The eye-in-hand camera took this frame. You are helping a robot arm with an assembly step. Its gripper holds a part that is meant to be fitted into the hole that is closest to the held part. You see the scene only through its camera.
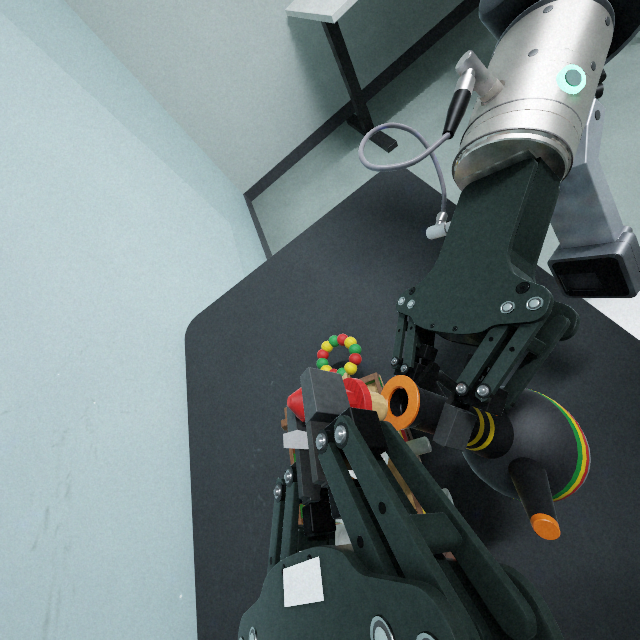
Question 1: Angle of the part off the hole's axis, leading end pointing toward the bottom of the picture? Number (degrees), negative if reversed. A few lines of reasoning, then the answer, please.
Leading end at (378, 408)
30 mm back along its center line: (323, 404)
If it were straight, that would be at (322, 391)
The difference has a component of 11.6 px toward the bottom of the picture
At about 2.49 px/mm, that's 11.6 / 2.49 = 4.7 mm
Its tail end leans asin(4.7 / 30) = 9° that way, so its leading end points toward the top of the picture
=> -9
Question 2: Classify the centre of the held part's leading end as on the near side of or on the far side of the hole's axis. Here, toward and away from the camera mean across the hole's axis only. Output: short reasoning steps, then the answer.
Leading end at (378, 408), hole at (396, 401)
Gap along the axis ≈ 15.0 mm
Pushed straight in, it lands at (402, 415)
Its miss has a component of 8.8 px to the near side
Scale that way ≈ 1.45 px/mm
Offset = 8.8 / 1.45 = 6.1 mm
=> Near side
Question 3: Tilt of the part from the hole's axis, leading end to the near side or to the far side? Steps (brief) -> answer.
If it were straight, the part would be seen about 52° from end-on
It's seen about 47° from end-on
Its tail end leans 52 - 47 = 5° to the near side, so its leading end points to the far side
=> Far side
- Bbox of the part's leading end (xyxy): [368, 393, 388, 423]
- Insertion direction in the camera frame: [0.86, 0.35, 0.37]
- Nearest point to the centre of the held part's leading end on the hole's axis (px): (373, 394)
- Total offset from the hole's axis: 8.3 mm
